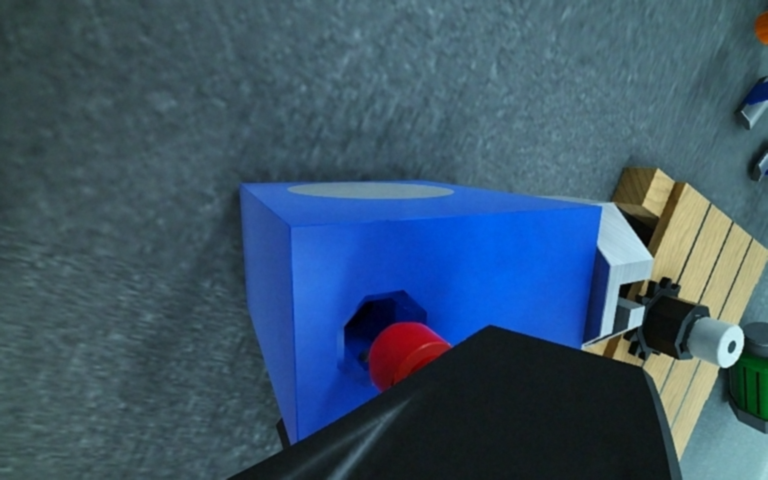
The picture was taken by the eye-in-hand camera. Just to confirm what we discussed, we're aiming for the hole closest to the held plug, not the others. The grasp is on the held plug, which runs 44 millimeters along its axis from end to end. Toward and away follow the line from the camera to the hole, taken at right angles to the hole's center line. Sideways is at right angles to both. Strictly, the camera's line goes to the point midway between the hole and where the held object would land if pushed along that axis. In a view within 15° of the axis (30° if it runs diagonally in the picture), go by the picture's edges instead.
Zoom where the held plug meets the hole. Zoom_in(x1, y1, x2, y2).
zoom_in(250, 230, 430, 410)
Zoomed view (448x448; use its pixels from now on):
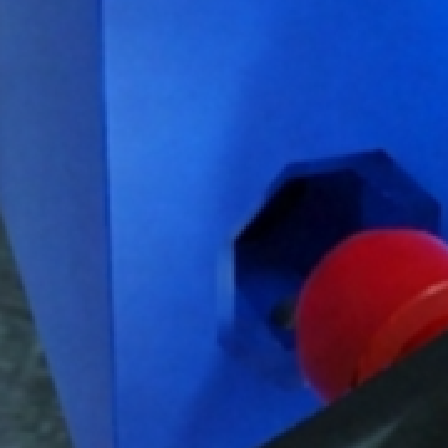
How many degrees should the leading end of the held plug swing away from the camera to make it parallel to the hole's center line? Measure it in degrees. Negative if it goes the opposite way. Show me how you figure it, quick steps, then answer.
Leading end at (358, 294)
10 mm back along its center line: (424, 359)
If it were straight, that would be at (416, 352)
The difference has a component of 11.1 px further from the camera
At about 9.82 px/mm, that's 11.1 / 9.82 = 1.1 mm
Its back end leans asin(1.1 / 10) = 6° that way, so its leading end points nearer to the camera
Answer: +6
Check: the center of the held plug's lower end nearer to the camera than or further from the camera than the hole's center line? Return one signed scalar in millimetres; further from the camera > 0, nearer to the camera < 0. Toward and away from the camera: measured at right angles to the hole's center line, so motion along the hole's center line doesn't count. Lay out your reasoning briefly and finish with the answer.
Leading end at (358, 294), hole at (333, 271)
Gap along the axis ≈ 4.1 mm
Pushed straight in, it lands at (337, 273)
Its miss has a component of 4.4 px further from the camera
Scale that way ≈ 9.05 px/mm
Offset = 4.4 / 9.05 = 0.5 mm
Answer: +0.5
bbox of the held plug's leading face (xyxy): [288, 222, 422, 364]
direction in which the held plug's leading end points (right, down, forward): [-0.49, -0.28, 0.83]
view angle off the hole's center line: 37 degrees
